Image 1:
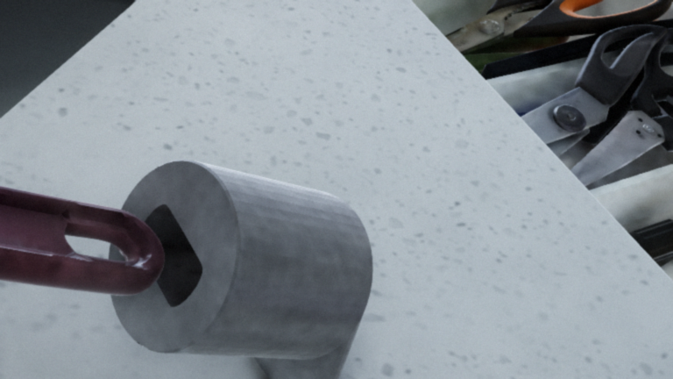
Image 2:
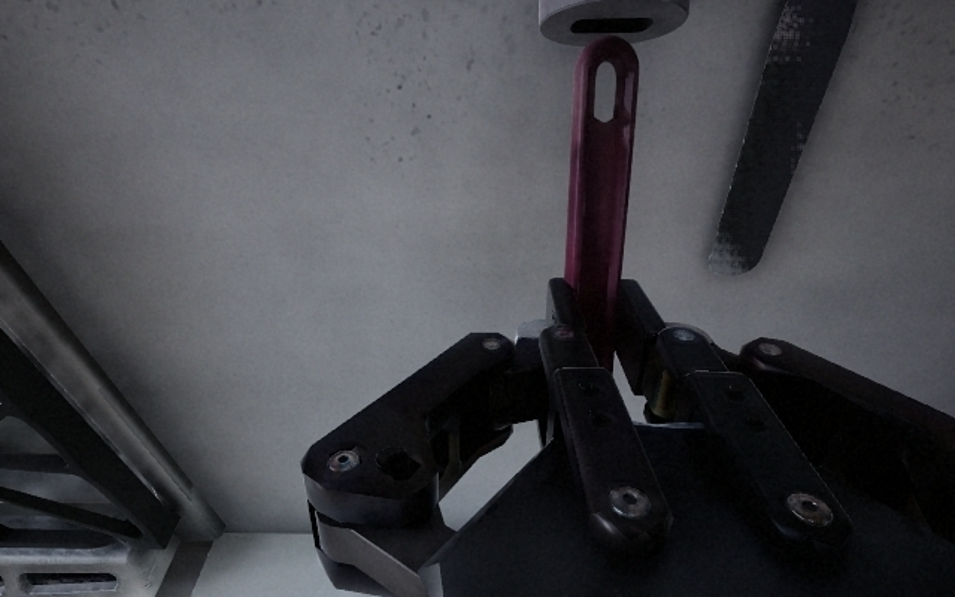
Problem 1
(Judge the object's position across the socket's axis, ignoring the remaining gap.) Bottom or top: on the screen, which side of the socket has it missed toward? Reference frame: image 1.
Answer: bottom
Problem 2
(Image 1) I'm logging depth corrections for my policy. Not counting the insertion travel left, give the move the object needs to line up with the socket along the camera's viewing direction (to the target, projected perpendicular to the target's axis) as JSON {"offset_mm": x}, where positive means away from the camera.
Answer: {"offset_mm": -1.2}
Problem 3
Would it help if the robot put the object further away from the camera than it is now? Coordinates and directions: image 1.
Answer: No
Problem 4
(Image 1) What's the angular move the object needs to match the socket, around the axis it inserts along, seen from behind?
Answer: 10 degrees counterclockwise
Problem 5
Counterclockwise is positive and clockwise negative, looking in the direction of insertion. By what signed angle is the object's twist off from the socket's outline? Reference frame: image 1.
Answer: -10°
